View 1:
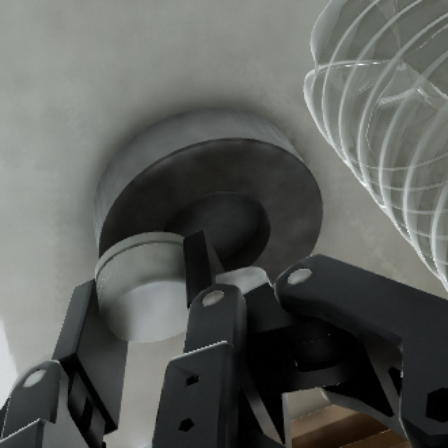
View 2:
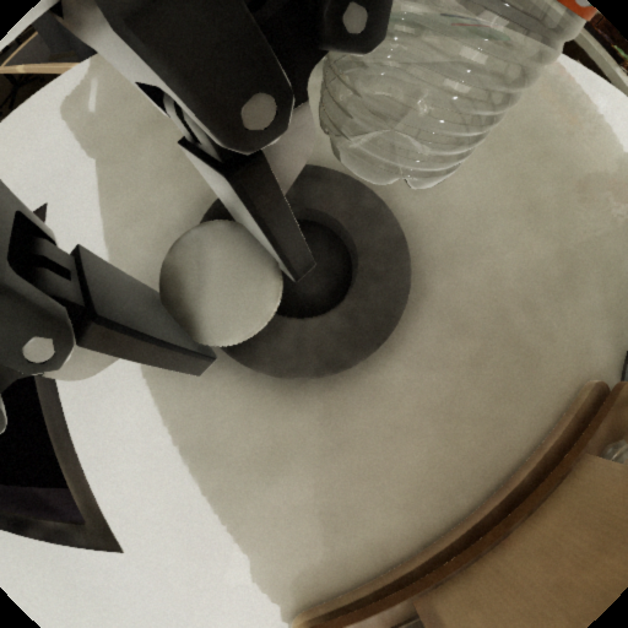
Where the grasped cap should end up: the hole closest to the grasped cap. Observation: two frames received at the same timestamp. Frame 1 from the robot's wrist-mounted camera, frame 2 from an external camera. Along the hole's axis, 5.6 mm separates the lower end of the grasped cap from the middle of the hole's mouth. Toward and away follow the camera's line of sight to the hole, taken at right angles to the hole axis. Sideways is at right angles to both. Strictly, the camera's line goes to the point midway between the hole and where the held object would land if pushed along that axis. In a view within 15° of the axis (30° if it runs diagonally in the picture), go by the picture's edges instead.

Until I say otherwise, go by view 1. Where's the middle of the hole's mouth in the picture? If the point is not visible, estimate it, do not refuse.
[216, 239]
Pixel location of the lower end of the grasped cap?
[148, 267]
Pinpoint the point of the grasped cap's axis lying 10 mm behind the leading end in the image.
[153, 296]
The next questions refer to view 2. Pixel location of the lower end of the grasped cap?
[228, 285]
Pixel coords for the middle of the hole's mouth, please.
[300, 259]
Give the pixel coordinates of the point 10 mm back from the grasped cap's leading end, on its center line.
[220, 283]
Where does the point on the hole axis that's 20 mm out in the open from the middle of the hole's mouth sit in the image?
[302, 234]
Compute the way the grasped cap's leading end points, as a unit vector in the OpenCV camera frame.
[-0.10, -0.05, 0.99]
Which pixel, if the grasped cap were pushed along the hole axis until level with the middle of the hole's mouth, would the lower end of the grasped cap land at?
[232, 289]
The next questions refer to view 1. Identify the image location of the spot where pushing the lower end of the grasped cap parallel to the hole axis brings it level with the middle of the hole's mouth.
[144, 254]
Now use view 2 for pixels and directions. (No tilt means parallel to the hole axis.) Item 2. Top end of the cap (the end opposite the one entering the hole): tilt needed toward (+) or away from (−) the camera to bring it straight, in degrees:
-9°
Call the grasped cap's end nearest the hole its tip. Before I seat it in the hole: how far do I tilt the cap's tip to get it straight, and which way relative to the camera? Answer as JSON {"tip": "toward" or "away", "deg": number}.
{"tip": "toward", "deg": 9}
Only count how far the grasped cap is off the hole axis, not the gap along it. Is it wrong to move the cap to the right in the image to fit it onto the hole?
No
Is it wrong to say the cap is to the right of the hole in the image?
Yes
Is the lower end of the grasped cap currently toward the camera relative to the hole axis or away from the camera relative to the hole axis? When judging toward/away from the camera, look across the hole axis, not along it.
Toward
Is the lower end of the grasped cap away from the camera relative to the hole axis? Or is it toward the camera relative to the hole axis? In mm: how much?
1 mm toward
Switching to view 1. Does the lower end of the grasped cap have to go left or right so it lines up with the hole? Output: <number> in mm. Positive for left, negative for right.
-22
